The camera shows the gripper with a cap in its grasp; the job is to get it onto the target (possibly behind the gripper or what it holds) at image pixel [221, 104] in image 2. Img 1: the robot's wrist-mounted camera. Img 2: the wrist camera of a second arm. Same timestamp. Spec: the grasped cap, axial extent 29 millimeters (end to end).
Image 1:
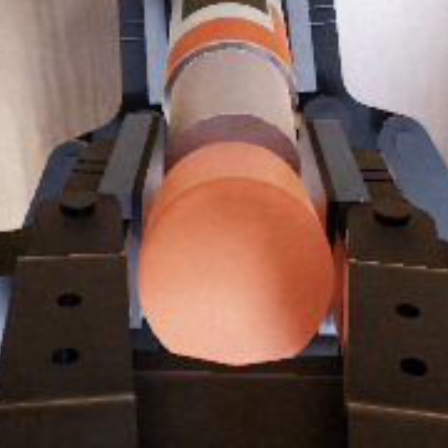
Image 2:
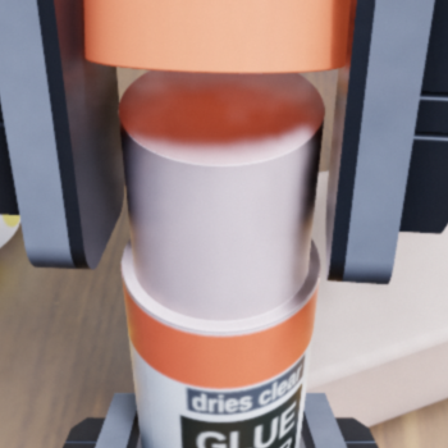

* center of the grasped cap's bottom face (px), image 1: [231, 222]
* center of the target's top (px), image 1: [232, 172]
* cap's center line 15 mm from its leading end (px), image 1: [233, 248]
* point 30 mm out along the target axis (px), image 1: [237, 297]
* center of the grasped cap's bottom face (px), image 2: [215, 60]
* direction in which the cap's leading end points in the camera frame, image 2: [-0.02, 0.93, 0.37]
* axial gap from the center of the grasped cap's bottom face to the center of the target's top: 7.9 mm
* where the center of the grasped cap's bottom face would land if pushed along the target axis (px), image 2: [215, 125]
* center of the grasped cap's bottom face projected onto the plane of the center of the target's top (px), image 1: [230, 193]
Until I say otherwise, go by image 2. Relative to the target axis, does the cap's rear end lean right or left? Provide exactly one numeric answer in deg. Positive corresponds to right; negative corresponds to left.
1
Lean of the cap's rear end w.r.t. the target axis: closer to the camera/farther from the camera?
farther
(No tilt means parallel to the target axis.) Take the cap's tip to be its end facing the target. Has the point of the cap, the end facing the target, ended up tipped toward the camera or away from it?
Toward the camera
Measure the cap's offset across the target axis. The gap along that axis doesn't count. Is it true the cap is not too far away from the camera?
Yes
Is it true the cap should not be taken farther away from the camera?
No
